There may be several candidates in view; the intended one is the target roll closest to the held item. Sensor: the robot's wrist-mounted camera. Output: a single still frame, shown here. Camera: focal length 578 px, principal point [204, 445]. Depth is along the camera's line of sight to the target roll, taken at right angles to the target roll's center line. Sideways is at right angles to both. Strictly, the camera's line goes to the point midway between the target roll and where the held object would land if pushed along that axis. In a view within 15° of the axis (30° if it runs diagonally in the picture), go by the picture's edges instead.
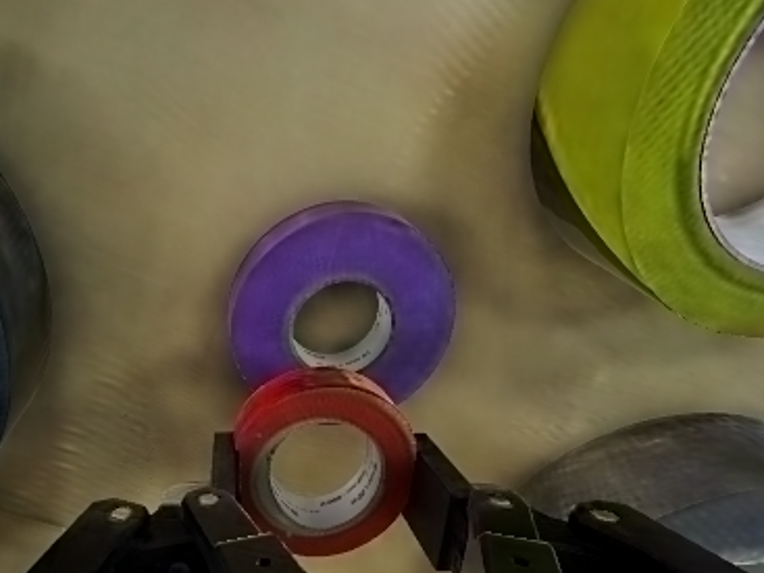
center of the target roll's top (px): [342, 331]
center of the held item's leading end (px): [314, 450]

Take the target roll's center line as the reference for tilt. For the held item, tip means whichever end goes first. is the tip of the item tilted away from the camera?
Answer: yes
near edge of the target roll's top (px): [310, 222]

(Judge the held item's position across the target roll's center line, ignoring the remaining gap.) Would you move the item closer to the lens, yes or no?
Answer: Yes

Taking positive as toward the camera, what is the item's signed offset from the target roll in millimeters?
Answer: -15.6 mm

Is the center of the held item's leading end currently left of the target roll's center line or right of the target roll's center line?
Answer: left
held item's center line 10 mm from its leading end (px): [319, 466]
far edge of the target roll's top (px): [369, 420]
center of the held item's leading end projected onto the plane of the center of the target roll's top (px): [300, 389]
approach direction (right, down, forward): [0.03, -0.55, 0.83]
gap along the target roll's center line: 38.7 mm
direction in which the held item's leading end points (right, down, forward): [0.02, -0.43, 0.90]
